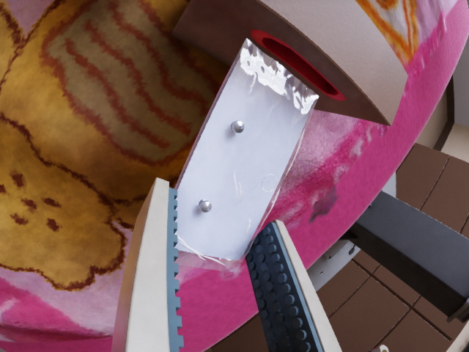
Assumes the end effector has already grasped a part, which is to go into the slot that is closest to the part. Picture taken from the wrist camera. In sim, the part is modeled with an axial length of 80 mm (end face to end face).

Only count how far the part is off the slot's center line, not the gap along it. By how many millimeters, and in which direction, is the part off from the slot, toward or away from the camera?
4.8 mm toward the camera
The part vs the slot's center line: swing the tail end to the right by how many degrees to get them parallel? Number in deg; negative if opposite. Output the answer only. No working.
-1
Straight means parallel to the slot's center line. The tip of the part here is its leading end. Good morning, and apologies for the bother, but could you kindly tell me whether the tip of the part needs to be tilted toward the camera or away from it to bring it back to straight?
Toward
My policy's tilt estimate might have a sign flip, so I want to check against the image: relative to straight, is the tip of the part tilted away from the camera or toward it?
The tip is tilted away from the camera.
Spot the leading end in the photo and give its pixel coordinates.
(286, 68)
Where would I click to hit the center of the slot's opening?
(304, 68)
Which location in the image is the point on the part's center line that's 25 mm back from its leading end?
(259, 129)
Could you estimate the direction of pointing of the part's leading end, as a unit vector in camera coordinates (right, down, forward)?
[0.42, -0.90, -0.07]
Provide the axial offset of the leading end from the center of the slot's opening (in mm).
4.9
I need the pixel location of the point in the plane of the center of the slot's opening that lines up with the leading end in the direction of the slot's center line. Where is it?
(292, 57)
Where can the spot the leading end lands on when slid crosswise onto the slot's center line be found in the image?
(299, 79)
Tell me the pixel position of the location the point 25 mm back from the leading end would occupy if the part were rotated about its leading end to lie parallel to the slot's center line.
(258, 129)
